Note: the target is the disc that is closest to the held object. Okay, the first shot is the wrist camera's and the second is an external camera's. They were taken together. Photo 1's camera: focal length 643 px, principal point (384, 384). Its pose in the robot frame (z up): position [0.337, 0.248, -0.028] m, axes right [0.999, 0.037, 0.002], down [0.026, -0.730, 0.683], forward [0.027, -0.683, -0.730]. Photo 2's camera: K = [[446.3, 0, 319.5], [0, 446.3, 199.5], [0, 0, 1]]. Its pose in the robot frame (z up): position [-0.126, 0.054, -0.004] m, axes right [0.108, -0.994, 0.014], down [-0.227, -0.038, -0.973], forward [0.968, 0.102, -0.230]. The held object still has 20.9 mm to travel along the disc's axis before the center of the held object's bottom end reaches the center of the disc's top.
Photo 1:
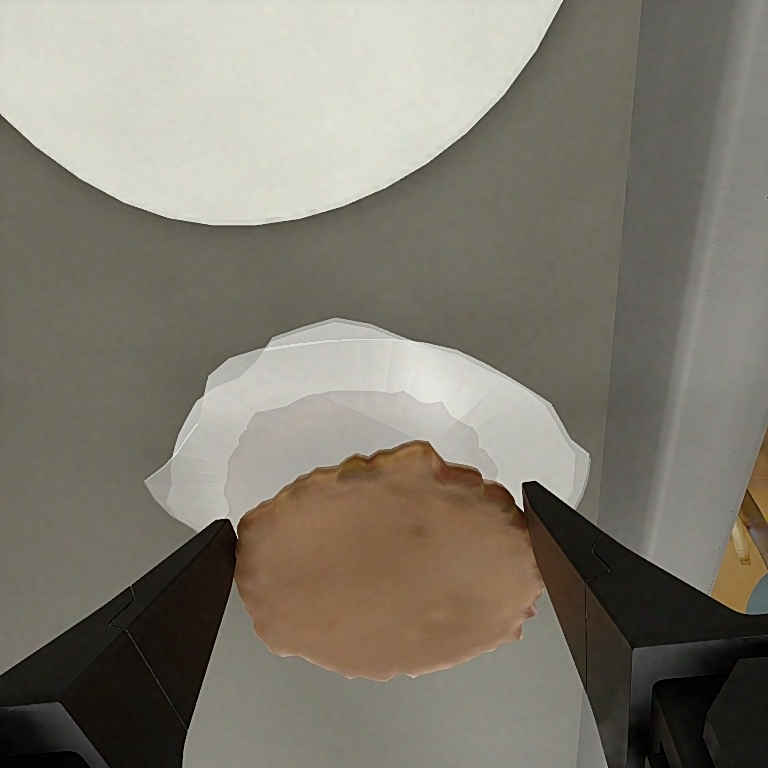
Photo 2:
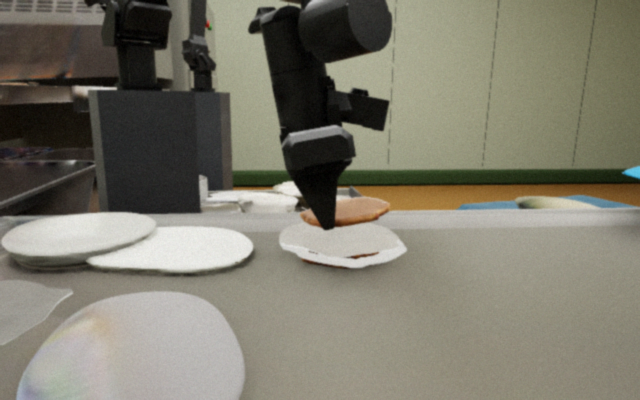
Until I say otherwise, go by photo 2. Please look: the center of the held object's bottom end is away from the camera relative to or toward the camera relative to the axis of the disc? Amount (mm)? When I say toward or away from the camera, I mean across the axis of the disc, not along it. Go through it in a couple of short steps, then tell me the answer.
Photo 2: leading end at (344, 214), disc at (339, 234)
Photo 1: leading end at (385, 567), disc at (367, 499)
Let g be the gap along the axis, d the offset away from photo 2's camera, and s the offset to the right in photo 2
s ≈ 5.4 mm
In photo 2 it looks 21.7 mm out along the axis: 0.95 g + 0.3 d = 21.7
In photo 1 it looks 5.9 mm across the axis (right is positive): 1.0 d + 0.05 s = 5.9
Solving: g = 21.1 mm, d = 5.6 mm
Final answer: away, 5.6 mm
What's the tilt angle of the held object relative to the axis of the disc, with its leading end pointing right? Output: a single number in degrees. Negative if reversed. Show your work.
Leading end at (344, 214)
10 mm back along its center line: (343, 205)
If it were straight, that would be at (344, 205)
The difference has a component of 1.6 px left
At about 0.92 px/mm, that's 1.6 / 0.92 = 1.7 mm
Its tail end leans asin(1.7 / 10) = 10° that way, so its leading end points right
Final answer: 10
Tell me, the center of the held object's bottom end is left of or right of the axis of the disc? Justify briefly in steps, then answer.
Leading end at (344, 214), disc at (339, 234)
Gap along the axis ≈ 20.9 mm
Pushed straight on, it lands at (344, 233)
Its miss has a component of 4.9 px right
Scale that way ≈ 0.92 px/mm
Offset = 4.9 / 0.92 = 5.3 mm
Final answer: right
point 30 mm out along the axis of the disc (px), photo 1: (365, 585)
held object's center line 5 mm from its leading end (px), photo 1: (385, 580)
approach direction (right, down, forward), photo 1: [0.00, -0.68, 0.73]
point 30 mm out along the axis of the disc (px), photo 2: (339, 207)
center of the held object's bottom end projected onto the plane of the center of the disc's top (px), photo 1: (385, 509)
